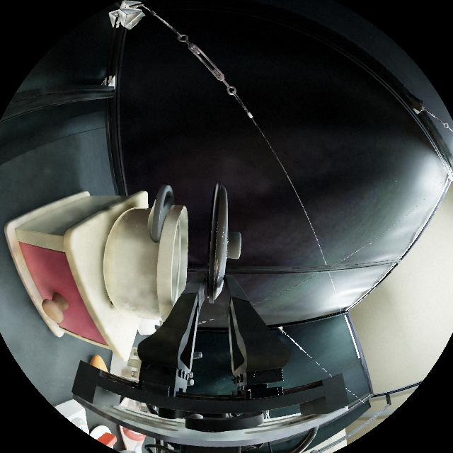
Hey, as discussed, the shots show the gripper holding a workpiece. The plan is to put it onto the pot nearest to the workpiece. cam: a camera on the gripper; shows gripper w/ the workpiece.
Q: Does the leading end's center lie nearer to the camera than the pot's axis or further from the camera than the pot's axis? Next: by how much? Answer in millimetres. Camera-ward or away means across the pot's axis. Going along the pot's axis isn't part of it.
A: Can't tell exactly from this view: probably between 13.0 mm nearer and 17.0 mm further. I'd look again from closer, or from another side.

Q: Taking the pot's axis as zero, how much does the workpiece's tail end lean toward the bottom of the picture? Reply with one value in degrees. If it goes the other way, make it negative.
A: 1

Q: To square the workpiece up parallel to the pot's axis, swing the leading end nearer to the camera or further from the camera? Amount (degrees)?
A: Nearer, 5 degrees

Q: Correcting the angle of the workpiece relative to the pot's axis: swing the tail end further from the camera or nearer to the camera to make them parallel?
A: Further

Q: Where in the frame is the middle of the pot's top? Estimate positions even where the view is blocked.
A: [182, 266]

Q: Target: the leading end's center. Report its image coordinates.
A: [211, 242]

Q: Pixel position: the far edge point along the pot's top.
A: [187, 263]

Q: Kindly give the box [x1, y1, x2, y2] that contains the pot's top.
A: [171, 205, 188, 327]

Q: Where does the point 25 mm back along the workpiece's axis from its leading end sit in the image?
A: [236, 243]

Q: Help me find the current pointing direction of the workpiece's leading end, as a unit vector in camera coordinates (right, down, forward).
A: [-1.00, -0.06, -0.04]

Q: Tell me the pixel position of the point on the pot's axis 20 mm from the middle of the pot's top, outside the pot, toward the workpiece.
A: [202, 267]

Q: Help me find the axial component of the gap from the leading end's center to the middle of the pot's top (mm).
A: 27.6 mm

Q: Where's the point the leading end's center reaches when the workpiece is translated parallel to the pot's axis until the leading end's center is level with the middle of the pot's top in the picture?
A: [184, 240]

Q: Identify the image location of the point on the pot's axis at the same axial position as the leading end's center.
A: [210, 268]
